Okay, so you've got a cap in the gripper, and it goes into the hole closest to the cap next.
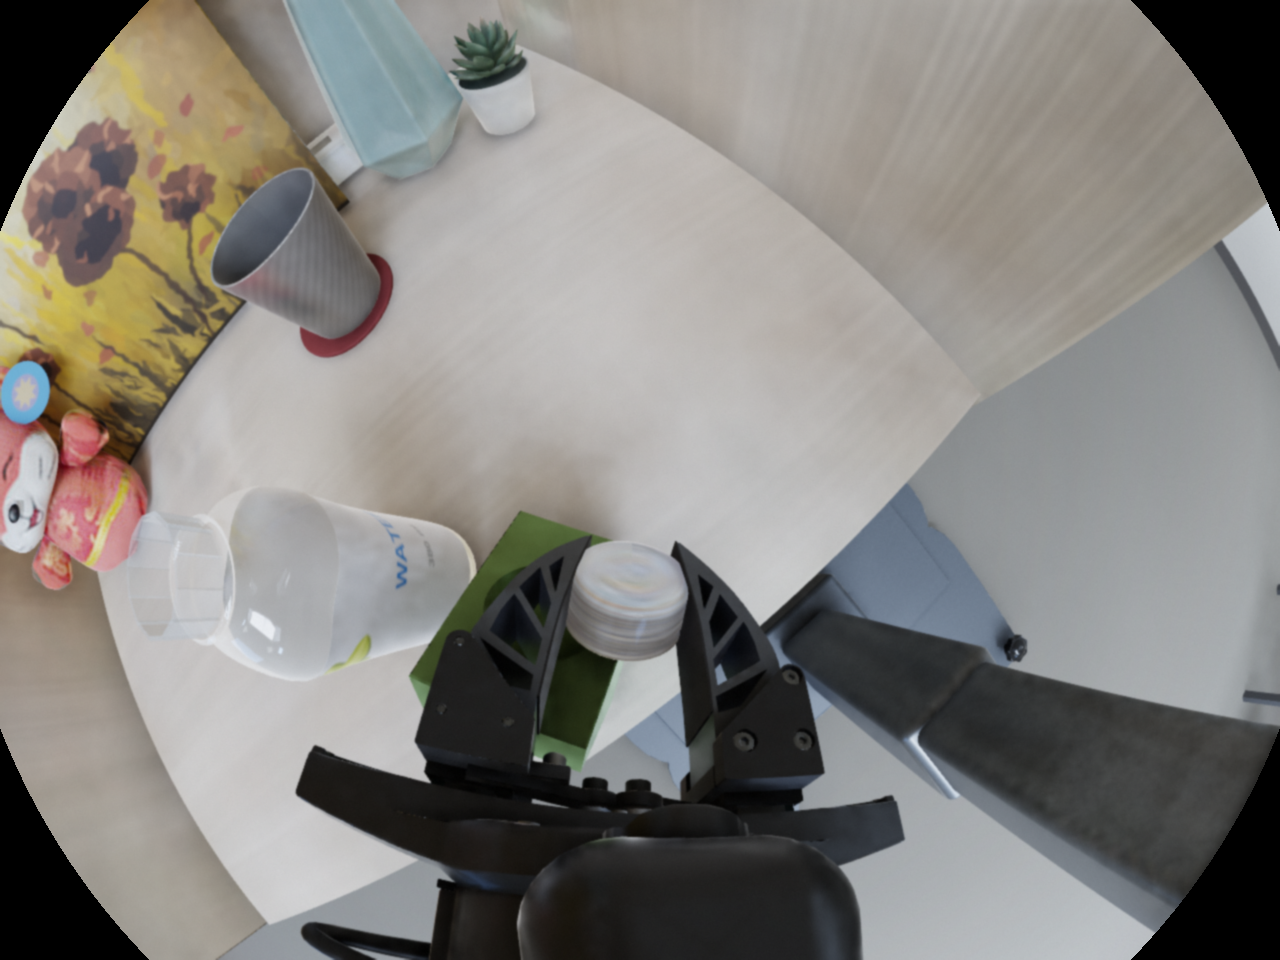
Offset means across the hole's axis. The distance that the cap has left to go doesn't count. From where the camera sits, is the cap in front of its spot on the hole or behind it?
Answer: in front

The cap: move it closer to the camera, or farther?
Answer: Farther

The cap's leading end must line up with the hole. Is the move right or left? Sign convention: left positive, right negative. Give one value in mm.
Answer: 28.7

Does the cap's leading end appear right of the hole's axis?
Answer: yes

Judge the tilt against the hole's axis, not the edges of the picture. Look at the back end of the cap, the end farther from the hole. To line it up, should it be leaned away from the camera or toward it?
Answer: Toward it

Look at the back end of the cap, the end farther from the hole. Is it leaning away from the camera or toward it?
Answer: Away
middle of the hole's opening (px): (543, 609)
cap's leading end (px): (623, 619)
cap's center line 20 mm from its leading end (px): (632, 573)
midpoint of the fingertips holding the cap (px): (629, 550)
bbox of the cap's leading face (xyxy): [563, 582, 681, 662]
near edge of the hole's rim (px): (532, 660)
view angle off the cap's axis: 49°
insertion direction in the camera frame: [-0.17, 0.79, 0.59]
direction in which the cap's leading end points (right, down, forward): [-0.17, 0.90, 0.41]
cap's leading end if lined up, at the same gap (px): (543, 591)
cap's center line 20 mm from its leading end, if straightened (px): (632, 582)
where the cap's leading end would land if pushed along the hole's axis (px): (618, 636)
